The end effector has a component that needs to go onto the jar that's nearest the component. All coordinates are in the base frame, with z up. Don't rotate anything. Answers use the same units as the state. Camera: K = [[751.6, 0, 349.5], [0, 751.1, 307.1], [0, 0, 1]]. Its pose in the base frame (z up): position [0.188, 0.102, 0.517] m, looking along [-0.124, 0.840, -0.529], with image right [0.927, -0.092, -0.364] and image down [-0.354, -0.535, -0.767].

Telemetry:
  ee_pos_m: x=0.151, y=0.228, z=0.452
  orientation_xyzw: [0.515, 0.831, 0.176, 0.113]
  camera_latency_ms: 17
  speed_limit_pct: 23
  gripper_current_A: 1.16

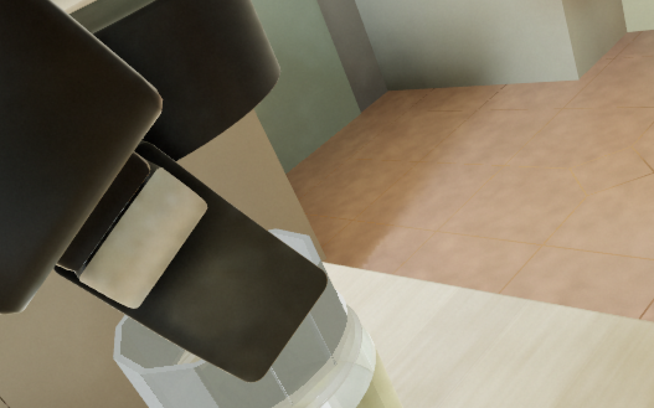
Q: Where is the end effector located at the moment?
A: x=0.151, y=0.228, z=0.452
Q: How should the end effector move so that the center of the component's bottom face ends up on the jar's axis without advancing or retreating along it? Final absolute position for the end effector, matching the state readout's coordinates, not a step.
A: x=0.147, y=0.225, z=0.452
